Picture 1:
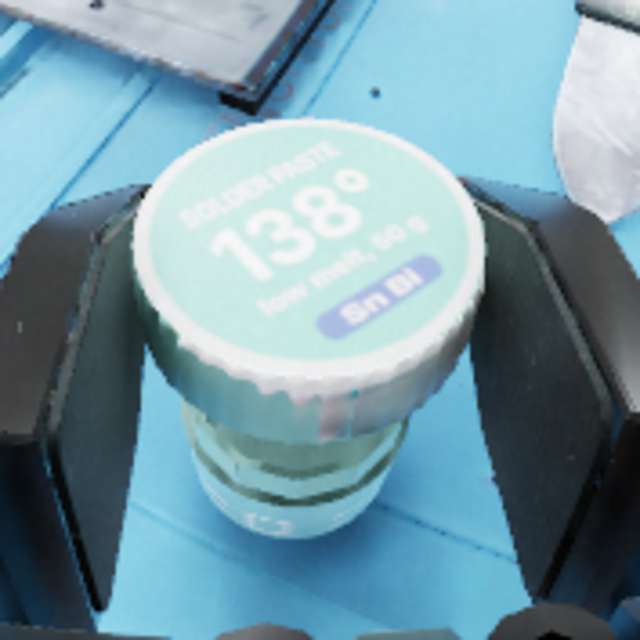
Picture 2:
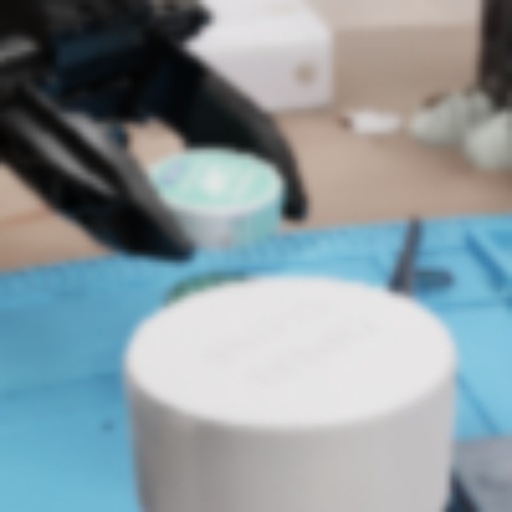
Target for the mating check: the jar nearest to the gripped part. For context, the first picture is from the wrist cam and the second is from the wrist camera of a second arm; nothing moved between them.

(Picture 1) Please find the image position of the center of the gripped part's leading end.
[306, 301]
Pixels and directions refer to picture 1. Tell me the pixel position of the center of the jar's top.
[298, 372]
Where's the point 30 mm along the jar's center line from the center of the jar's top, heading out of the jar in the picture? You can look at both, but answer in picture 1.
[307, 254]
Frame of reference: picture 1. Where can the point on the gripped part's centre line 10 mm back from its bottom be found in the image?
[309, 242]
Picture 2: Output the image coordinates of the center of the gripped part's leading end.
[211, 217]
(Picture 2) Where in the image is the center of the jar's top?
[220, 296]
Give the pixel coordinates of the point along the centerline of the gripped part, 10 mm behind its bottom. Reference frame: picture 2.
[213, 186]
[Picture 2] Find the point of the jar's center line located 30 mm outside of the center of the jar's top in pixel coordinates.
[216, 200]
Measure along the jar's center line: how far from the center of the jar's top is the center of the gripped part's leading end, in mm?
24 mm
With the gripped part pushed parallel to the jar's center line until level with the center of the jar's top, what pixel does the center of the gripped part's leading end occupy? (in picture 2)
[215, 293]
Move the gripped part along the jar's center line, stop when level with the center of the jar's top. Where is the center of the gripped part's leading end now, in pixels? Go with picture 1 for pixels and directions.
[298, 388]
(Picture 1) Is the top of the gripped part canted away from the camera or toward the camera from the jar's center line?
Away
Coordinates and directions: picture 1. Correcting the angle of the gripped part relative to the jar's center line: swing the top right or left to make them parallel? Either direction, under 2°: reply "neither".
neither
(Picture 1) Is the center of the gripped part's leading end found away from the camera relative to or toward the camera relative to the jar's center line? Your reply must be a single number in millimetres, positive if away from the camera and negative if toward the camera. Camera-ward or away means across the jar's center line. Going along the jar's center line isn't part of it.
-3
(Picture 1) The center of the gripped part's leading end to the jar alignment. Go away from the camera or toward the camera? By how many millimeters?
Away, 3 mm
